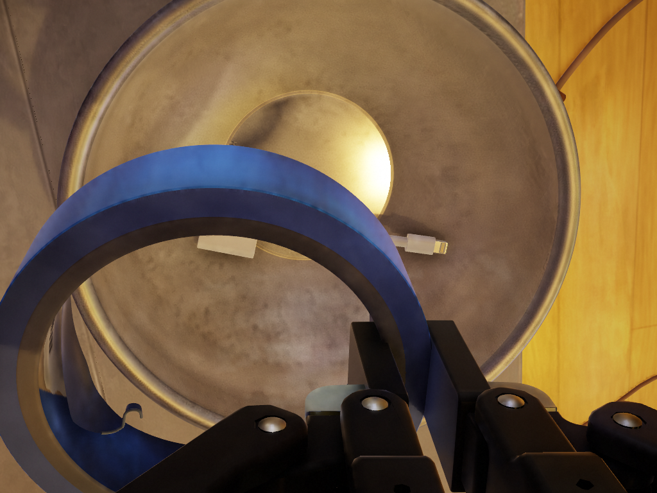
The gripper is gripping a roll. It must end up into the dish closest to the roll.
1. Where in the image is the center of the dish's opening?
(330, 236)
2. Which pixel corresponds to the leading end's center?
(220, 329)
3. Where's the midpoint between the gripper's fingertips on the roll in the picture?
(400, 360)
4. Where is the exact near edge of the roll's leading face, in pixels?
(171, 147)
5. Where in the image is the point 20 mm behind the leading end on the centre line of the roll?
(218, 379)
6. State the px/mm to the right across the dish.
2.6
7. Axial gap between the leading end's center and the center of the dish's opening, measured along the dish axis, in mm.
94 mm
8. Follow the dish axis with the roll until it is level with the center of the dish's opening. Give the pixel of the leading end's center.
(220, 207)
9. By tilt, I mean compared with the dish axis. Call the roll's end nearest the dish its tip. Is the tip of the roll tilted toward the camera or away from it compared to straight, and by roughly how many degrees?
Toward the camera, 5°
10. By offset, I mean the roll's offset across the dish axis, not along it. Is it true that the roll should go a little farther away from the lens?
Yes
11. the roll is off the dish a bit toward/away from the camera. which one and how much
toward, 20 mm
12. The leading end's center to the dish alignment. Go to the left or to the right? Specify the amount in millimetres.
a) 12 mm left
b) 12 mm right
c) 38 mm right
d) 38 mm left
c
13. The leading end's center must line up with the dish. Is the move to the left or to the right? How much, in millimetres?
Right, 38 mm
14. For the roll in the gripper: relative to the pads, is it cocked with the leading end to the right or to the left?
Left
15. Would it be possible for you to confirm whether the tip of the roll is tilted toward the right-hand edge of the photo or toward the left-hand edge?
It is tilted toward the right-hand edge.
